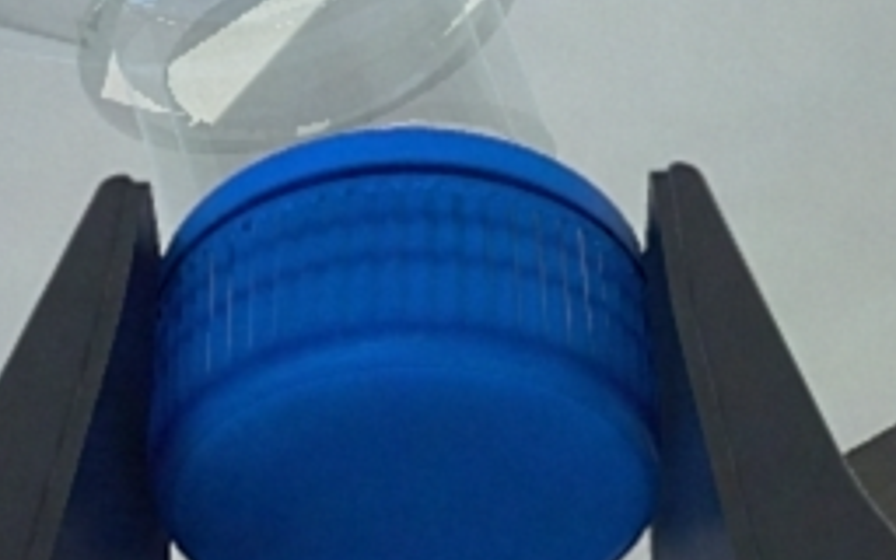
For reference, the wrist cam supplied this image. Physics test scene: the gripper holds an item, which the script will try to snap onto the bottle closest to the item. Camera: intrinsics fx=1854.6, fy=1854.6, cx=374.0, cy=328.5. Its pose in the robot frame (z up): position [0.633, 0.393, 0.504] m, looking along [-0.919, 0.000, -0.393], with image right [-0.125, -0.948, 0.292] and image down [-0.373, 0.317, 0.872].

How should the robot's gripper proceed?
Swing the item's rear end 12.8° to the right and 17.9° further from the camera, pivoting on its leading end. Shift the item 2 mm further from the camera. Then slide it straight on.

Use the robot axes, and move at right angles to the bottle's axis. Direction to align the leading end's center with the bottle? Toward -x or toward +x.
-x

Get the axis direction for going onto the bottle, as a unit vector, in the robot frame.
[0.00, 0.00, -1.00]

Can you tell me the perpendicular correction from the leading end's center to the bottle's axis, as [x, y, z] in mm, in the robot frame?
[-1.8, 0.1, 0.0]

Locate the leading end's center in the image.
(401, 301)

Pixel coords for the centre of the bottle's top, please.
(371, 218)

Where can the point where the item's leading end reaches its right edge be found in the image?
(646, 261)

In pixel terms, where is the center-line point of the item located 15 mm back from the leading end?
(408, 491)

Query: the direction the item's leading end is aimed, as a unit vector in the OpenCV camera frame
[-0.02, -0.77, 0.64]

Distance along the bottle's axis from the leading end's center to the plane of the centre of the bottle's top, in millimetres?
7 mm

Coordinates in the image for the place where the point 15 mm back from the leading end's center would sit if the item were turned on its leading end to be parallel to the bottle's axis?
(473, 510)

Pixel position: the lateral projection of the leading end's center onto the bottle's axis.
(403, 312)

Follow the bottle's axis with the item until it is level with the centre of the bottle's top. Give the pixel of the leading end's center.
(369, 206)
